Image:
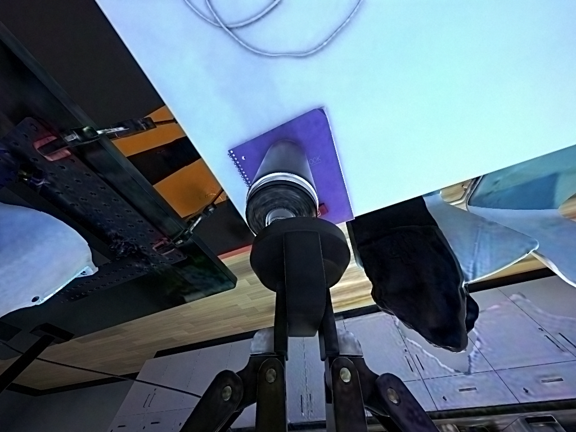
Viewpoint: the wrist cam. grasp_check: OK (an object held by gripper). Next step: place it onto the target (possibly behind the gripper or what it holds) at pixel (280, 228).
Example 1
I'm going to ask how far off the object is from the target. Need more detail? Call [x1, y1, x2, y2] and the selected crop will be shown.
[190, 160, 380, 350]
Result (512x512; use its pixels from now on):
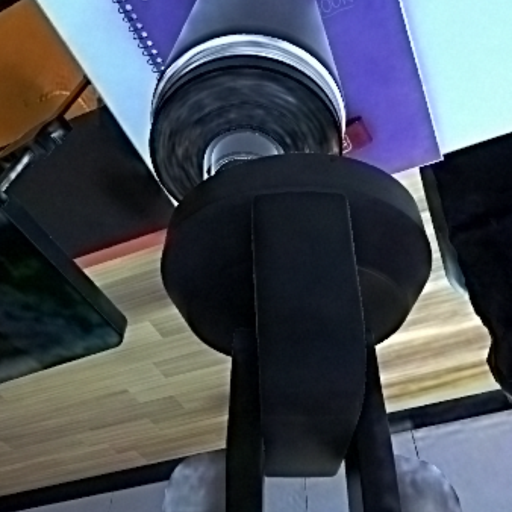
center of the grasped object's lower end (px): (293, 243)
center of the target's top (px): (243, 186)
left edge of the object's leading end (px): (166, 244)
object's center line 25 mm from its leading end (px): (298, 320)
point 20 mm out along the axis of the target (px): (240, 223)
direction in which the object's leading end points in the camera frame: [-0.01, -0.67, 0.74]
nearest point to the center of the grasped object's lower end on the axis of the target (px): (239, 241)
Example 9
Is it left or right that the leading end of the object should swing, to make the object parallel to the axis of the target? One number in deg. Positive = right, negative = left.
1
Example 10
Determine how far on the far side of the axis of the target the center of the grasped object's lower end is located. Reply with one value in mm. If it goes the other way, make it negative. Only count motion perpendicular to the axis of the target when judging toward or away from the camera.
0.8
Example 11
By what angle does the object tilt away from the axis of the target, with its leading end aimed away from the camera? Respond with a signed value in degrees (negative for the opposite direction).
-10
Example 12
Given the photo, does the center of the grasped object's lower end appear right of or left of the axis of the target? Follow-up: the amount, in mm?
16.4 mm right
